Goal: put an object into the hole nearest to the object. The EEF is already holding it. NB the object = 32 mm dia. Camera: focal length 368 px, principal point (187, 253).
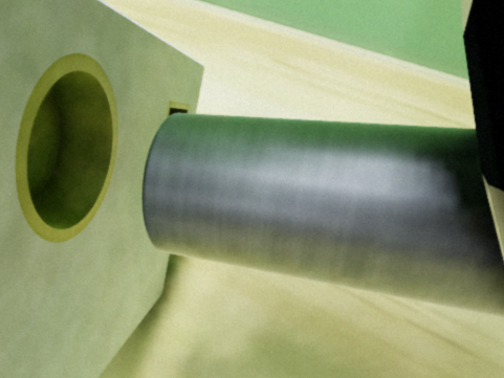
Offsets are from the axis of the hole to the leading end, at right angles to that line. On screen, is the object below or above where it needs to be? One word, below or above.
below
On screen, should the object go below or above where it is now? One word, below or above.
above
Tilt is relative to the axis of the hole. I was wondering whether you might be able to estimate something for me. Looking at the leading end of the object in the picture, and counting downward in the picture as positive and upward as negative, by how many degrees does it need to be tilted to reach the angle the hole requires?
-6°
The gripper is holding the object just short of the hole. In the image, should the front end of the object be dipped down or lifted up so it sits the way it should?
up
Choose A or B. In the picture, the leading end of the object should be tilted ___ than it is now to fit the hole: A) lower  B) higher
B
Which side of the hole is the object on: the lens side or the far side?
the far side
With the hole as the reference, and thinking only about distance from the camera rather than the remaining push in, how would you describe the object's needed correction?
Closer to the camera
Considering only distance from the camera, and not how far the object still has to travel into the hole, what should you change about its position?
Move it closer to the camera
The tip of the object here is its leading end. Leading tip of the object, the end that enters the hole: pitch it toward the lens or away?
Toward the lens
